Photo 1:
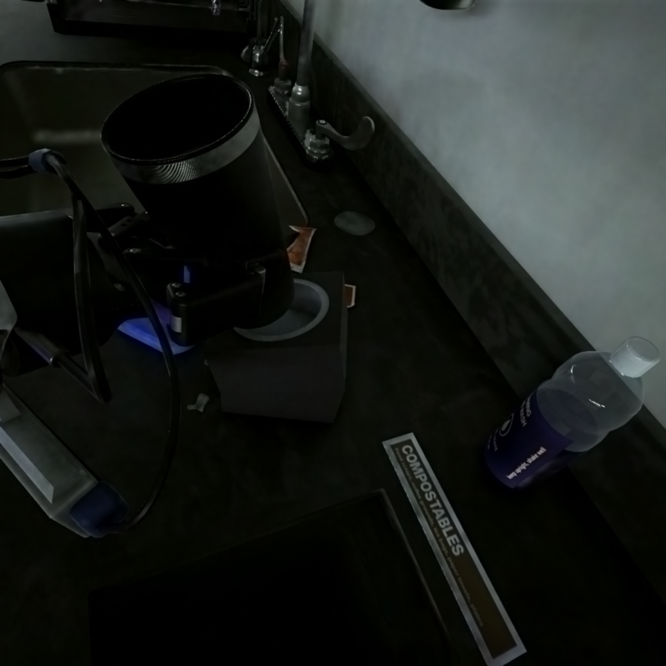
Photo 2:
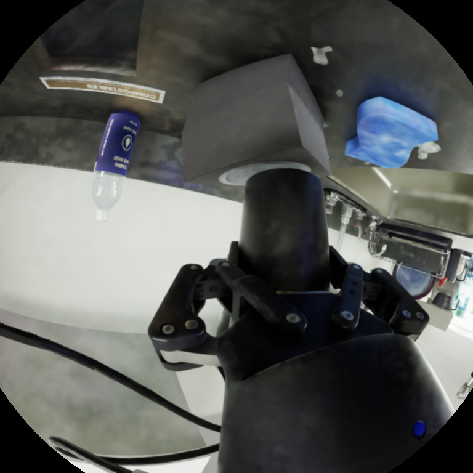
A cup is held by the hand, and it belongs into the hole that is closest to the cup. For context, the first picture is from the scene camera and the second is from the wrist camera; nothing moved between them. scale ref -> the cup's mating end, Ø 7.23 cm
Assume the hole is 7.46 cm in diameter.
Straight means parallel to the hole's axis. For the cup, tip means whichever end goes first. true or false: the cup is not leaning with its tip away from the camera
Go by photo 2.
false

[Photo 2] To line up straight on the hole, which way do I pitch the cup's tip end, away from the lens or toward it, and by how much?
Toward the lens, 14°

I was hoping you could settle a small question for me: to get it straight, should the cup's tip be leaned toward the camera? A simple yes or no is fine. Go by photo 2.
Yes

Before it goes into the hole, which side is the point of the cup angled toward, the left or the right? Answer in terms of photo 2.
It's angled toward the right.

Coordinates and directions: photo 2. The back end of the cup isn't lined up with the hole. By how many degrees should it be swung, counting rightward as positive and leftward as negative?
+6°

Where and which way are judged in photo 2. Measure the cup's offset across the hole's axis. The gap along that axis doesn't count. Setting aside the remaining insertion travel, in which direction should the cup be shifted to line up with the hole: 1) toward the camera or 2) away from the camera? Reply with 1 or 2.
2

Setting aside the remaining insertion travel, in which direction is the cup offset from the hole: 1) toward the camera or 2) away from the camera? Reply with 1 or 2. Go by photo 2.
1

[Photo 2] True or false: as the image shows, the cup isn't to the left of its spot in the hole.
True

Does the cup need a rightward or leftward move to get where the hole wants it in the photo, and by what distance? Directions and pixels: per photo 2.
Leftward, 16.3 mm

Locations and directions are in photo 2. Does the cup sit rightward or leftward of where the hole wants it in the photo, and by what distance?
Rightward, 16.3 mm
